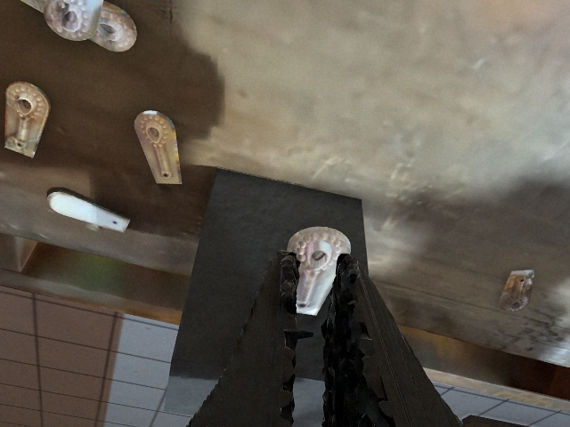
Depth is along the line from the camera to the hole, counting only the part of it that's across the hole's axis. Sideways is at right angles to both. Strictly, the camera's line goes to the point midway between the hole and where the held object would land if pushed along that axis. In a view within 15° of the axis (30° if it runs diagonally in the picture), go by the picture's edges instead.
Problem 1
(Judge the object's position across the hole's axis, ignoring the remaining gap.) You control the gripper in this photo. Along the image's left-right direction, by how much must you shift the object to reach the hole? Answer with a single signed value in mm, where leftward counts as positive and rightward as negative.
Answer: -0.7 mm
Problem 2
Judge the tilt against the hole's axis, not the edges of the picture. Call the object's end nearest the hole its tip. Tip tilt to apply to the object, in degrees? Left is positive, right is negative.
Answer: +4°
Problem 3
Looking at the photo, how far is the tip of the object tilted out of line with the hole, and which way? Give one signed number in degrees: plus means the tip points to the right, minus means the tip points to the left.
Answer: 4°
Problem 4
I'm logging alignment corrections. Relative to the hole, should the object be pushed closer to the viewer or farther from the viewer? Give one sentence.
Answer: It should be pushed farther from the viewer.
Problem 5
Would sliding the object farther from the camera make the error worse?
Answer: No
